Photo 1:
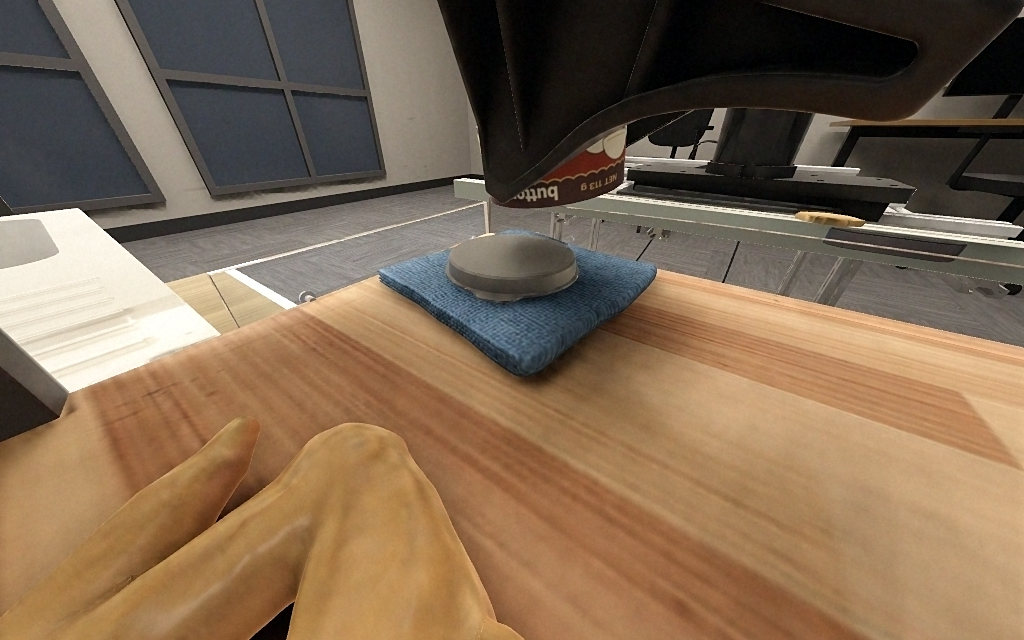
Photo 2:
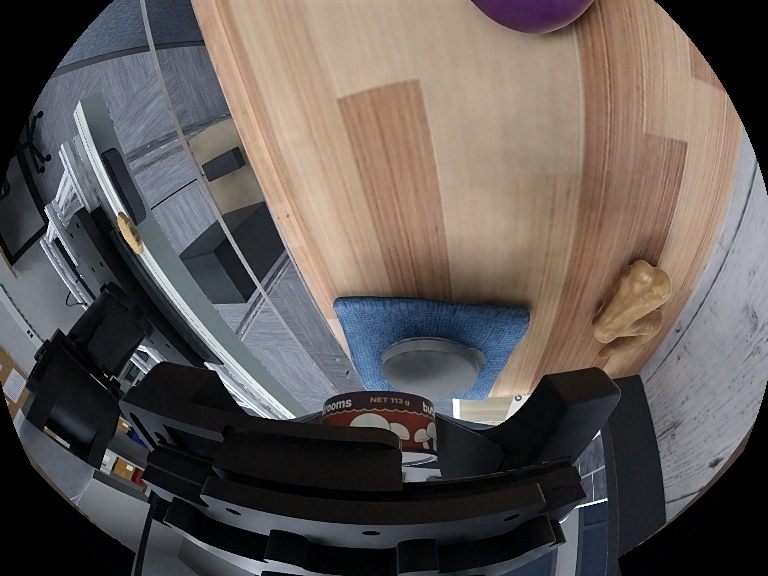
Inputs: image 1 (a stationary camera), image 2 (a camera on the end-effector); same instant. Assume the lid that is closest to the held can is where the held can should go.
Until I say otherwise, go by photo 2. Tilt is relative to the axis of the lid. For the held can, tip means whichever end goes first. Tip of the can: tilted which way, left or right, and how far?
10° to the left
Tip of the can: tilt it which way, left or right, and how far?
10° to the right
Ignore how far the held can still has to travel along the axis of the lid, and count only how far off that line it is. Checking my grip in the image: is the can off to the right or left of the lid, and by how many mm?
Left, 27 mm
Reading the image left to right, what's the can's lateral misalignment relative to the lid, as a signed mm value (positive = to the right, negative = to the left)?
-27 mm
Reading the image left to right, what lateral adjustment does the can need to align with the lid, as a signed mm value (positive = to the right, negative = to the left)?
+27 mm
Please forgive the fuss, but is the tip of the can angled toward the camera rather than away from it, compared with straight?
Yes
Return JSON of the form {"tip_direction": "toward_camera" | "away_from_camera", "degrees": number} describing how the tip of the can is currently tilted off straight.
{"tip_direction": "toward_camera", "degrees": 3}
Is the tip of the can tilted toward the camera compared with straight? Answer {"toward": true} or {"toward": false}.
{"toward": true}
